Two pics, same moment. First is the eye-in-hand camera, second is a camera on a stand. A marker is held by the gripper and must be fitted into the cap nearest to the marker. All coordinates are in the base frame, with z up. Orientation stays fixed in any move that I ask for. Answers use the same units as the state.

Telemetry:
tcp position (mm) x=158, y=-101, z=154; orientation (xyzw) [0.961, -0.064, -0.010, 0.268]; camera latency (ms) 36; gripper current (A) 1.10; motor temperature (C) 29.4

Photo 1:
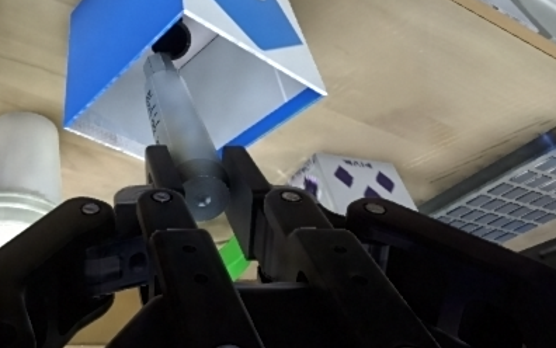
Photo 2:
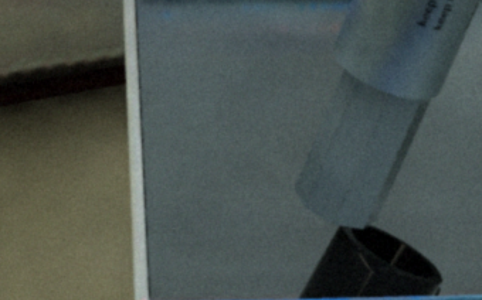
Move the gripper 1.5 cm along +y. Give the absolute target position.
x=158, y=-86, z=154
